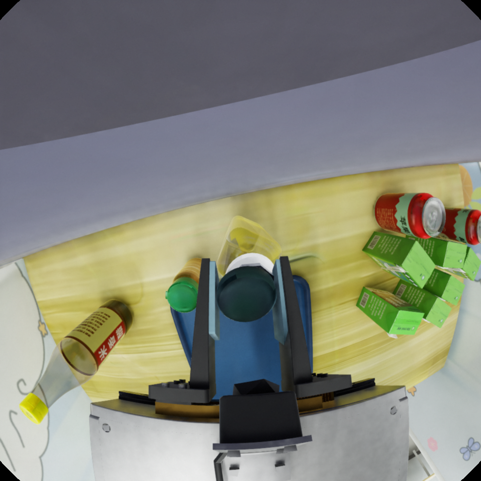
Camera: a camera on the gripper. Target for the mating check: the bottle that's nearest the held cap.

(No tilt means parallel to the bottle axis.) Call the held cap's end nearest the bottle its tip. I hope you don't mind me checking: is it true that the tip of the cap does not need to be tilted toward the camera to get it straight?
Yes
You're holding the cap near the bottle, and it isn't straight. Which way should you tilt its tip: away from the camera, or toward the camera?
away
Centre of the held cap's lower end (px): (245, 291)
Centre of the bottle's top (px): (252, 287)
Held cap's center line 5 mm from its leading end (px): (246, 296)
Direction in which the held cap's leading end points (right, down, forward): [-0.04, -0.32, 0.95]
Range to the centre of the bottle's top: 12.8 cm
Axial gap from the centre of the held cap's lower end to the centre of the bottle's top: 4.2 mm
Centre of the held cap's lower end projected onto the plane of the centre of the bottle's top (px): (245, 288)
